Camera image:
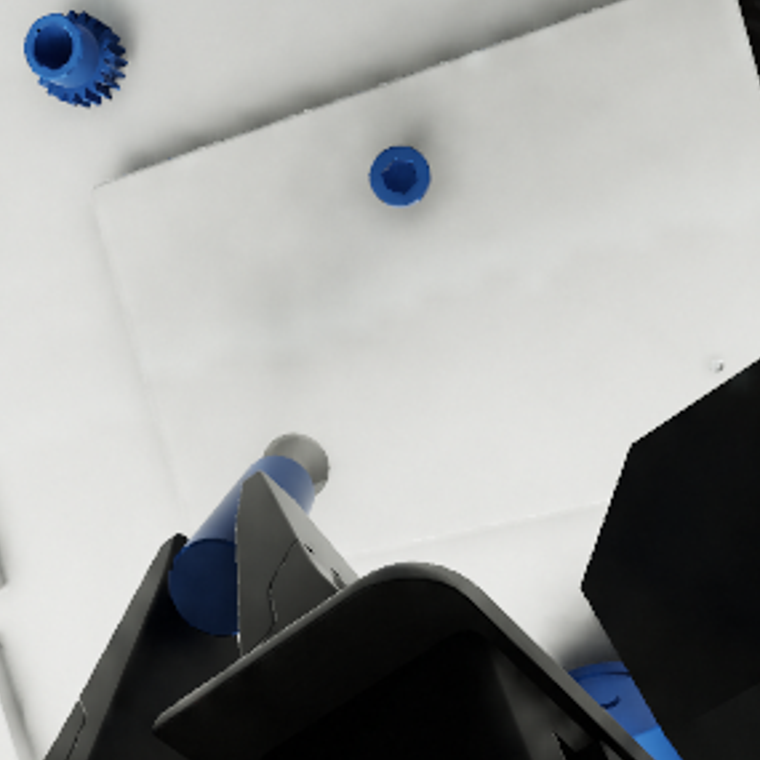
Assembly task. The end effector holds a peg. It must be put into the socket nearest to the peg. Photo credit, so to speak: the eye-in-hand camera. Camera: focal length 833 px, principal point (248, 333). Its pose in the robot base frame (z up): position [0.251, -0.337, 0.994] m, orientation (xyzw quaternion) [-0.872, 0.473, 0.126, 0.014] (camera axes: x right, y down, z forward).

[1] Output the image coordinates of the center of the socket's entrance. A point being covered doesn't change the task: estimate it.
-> (295, 467)
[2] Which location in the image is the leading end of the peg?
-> (277, 491)
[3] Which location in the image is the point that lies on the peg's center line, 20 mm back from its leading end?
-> (257, 524)
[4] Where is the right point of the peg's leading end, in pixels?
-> (315, 494)
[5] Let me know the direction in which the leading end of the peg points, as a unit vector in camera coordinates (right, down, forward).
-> [0.23, -0.12, 0.97]
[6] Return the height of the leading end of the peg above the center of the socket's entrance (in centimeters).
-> 2.8
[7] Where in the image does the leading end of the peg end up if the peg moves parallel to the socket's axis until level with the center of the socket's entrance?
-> (300, 459)
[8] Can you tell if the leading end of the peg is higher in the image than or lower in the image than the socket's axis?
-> Higher
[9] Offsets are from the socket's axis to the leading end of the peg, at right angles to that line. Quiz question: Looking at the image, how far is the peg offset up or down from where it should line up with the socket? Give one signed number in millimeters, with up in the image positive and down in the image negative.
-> +2 mm
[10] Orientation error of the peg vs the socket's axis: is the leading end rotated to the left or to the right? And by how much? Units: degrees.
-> 0°
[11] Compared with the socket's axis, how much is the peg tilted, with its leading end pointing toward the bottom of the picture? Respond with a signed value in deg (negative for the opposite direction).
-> -2
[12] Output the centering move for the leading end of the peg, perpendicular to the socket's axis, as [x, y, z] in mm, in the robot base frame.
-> [-2.2, 0.0, 0.0]
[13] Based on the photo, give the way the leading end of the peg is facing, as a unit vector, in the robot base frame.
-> [0.02, 0.02, -1.00]
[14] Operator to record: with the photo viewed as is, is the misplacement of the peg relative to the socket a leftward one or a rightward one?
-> Rightward
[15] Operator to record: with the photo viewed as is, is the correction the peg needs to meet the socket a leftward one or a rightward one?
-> Leftward
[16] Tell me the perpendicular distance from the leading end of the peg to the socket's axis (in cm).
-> 0.2
